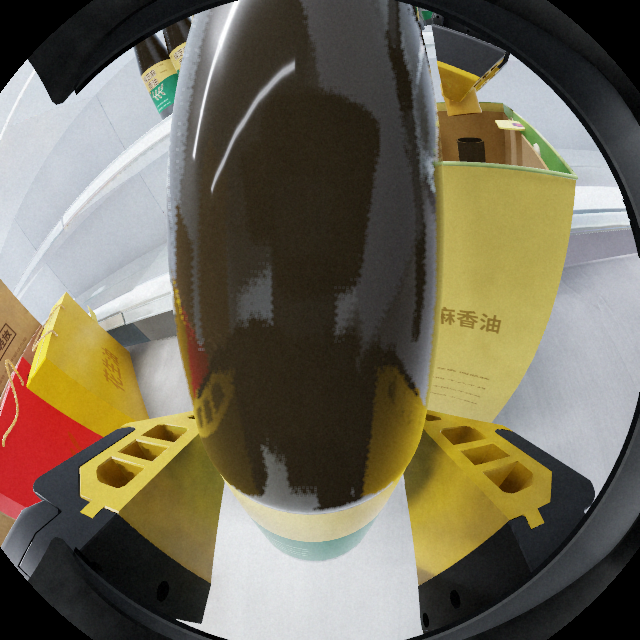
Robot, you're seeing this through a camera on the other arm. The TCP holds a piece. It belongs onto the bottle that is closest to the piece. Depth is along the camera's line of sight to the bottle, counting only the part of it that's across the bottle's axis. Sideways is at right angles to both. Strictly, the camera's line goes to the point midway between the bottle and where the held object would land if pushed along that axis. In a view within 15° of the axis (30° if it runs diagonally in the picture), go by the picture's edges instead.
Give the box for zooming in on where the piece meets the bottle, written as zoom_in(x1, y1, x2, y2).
zoom_in(400, 60, 500, 160)
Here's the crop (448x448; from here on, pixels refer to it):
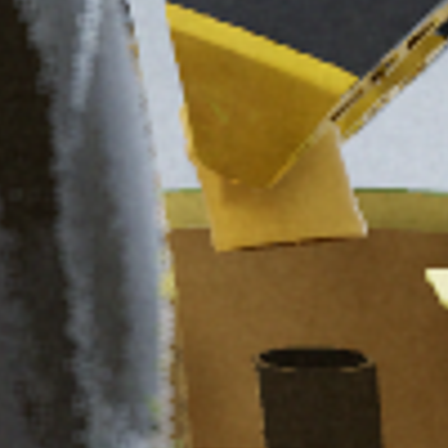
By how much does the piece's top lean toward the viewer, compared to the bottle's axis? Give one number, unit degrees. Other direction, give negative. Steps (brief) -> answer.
If it were straight, the piece would be seen about 83° from end-on
It's seen about 92° from end-on
Its top leans 92 - 83 = 9° away from the viewer, so its lower end points toward the viewer
So: -9
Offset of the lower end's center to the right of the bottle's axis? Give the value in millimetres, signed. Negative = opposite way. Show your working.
Lower end at (292, 243), bottle at (313, 358)
Gap along the axis ≈ 25.3 mm
Pushed straight on, it lands at (307, 353)
Its miss has a component of 5.5 px to the left
Scale that way ≈ 4.49 px/mm
Offset = 5.5 / 4.49 = 1.2 mm
So: -1.2
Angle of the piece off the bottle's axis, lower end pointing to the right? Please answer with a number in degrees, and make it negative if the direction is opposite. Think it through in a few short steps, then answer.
Lower end at (292, 243)
10 mm back along its center line: (279, 199)
If it were straight, that would be at (284, 199)
The difference has a component of 5.0 px to the left
At about 4.65 px/mm, that's 5.0 / 4.65 = 1.1 mm
Its top leans asin(1.1 / 10) = 6° that way, so its lower end points to the right
So: 6
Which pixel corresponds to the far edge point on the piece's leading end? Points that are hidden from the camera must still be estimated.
(293, 246)
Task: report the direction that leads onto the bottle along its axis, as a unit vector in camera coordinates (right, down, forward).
[0.32, 0.65, 0.69]
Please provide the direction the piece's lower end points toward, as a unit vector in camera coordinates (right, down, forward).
[0.33, 0.78, 0.53]
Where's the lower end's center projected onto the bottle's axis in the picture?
(298, 246)
